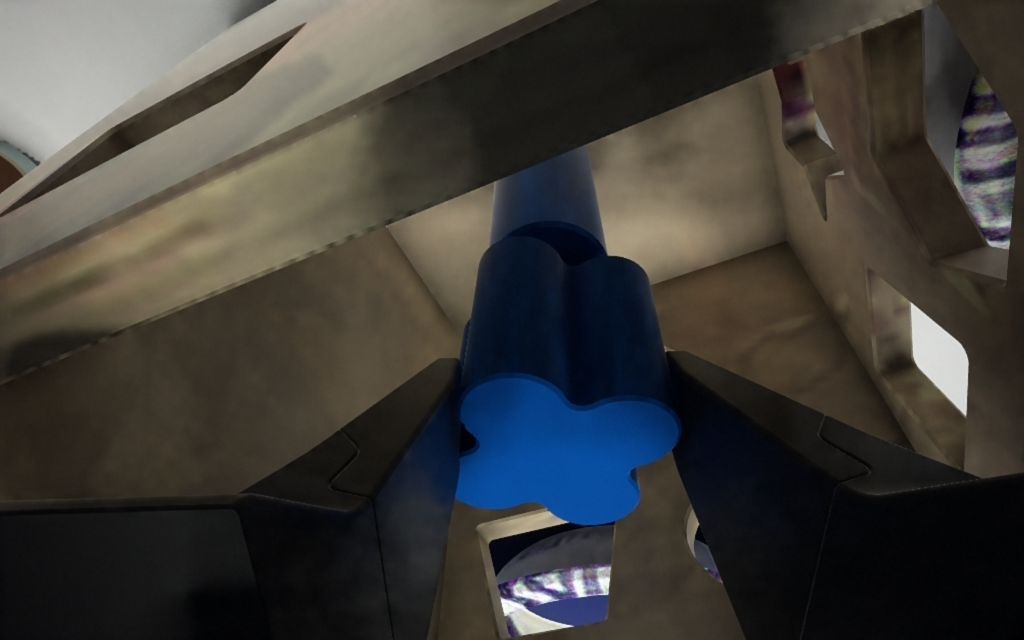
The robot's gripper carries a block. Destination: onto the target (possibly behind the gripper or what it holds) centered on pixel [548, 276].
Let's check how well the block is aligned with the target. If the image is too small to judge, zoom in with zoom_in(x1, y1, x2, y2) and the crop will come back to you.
zoom_in(400, 190, 740, 530)
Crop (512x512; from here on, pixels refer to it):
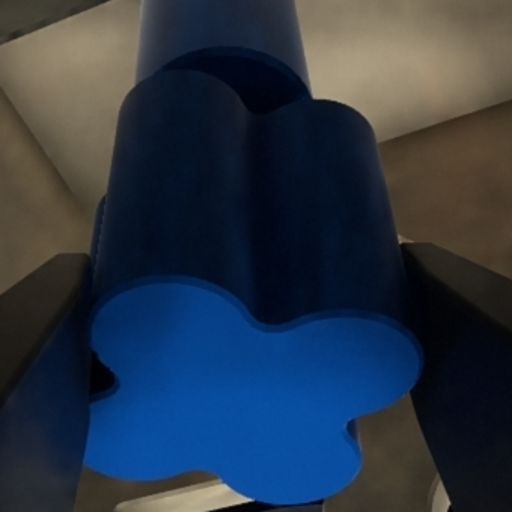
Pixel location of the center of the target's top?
[223, 129]
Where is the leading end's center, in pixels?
[230, 186]
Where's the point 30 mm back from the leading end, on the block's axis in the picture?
[232, 343]
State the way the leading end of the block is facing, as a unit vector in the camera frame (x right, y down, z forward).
[0.04, -0.64, 0.77]
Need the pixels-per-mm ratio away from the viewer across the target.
5.1
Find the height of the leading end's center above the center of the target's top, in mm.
13.2 mm
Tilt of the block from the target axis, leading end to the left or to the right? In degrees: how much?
right, 2°
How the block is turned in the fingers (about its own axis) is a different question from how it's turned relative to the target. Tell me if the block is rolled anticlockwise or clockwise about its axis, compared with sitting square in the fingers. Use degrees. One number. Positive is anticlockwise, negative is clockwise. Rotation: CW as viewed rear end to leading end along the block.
-14
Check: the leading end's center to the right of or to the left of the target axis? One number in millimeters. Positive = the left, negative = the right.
-0.5
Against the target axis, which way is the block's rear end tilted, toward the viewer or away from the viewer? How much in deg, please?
toward, 1°
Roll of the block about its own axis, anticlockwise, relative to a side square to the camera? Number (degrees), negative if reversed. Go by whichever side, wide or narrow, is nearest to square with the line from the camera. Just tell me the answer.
-16
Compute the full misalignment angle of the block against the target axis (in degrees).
2°
